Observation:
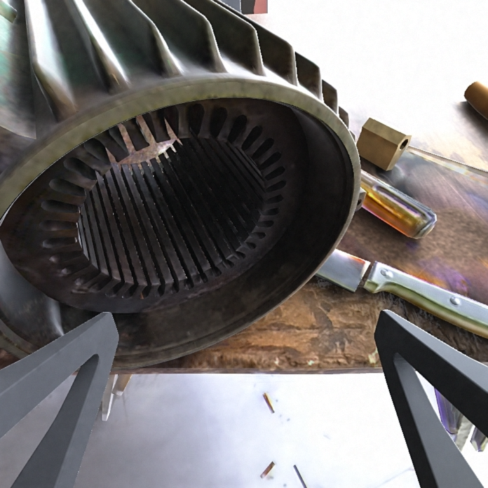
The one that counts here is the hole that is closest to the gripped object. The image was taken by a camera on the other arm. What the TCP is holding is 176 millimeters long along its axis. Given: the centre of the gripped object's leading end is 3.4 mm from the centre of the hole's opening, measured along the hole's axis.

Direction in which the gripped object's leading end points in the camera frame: [-0.70, -0.53, 0.48]

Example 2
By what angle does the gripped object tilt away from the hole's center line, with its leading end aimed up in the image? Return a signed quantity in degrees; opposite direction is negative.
-5

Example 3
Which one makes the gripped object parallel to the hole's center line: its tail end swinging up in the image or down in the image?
Down

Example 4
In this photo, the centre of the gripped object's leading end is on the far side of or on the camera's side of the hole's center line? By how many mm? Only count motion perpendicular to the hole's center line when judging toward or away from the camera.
Unclear from this view: somewhere between 2 mm to the far side and 13 mm to the far side. I'd look again from closer, or from another side.
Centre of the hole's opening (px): [403, 144]
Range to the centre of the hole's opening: 34.3 cm

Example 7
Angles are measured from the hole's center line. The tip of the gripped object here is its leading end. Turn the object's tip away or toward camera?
away

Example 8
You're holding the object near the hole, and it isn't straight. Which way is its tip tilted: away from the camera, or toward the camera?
toward
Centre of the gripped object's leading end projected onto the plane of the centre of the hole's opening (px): [404, 146]
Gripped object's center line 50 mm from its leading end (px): [460, 169]
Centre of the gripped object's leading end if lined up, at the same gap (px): [406, 146]
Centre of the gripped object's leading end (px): [407, 148]
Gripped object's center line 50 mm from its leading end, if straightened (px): [456, 173]
